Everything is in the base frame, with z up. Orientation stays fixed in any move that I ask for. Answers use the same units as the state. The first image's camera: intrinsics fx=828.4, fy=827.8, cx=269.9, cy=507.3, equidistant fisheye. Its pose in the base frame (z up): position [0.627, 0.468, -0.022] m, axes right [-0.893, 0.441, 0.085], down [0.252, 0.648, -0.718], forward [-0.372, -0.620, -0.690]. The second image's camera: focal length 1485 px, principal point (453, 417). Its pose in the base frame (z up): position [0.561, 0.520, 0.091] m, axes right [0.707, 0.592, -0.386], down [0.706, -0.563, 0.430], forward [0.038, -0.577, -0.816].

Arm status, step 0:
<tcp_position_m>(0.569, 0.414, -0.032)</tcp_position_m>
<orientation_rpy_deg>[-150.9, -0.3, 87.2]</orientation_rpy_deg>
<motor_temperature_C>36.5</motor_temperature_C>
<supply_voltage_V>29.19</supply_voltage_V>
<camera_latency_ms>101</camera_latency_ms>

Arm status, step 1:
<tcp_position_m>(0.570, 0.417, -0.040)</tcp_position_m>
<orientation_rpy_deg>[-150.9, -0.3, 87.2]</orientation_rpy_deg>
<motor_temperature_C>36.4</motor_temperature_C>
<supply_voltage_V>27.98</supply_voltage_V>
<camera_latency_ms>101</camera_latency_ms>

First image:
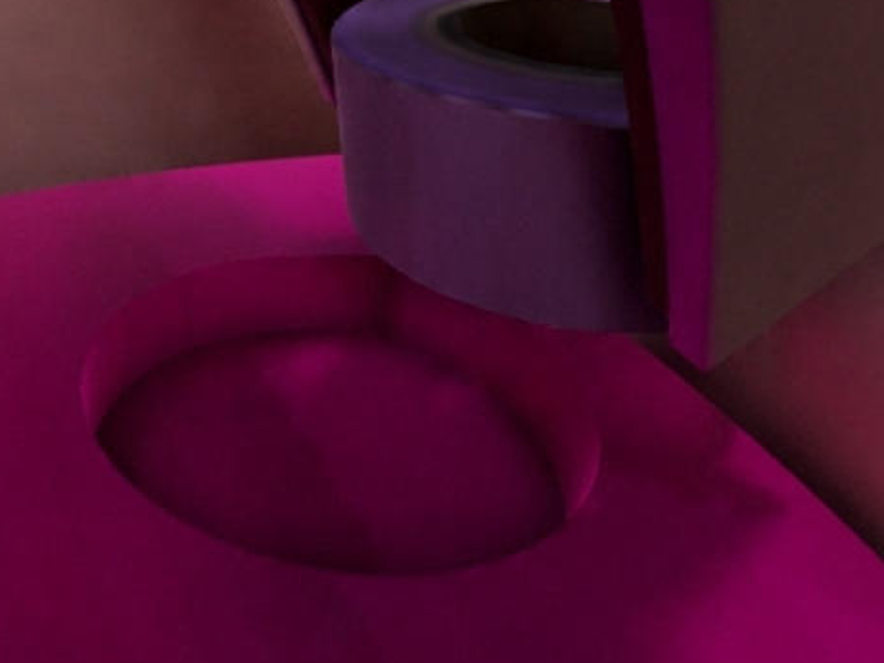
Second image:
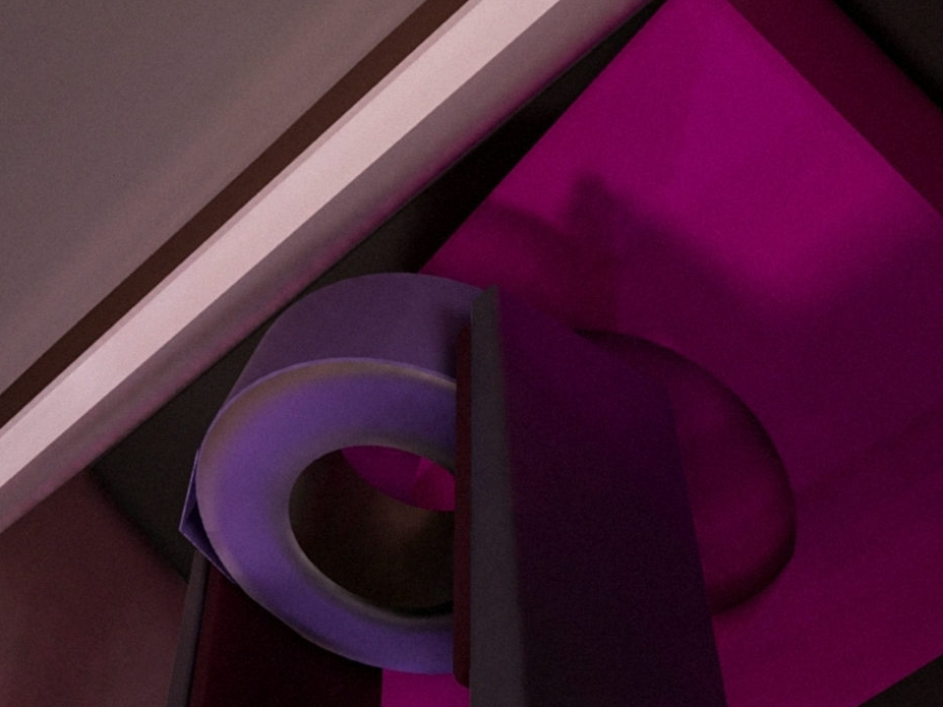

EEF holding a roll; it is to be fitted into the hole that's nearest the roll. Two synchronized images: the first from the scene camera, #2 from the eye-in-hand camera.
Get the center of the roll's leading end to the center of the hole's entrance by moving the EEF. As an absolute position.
(0.592, 0.416, -0.057)
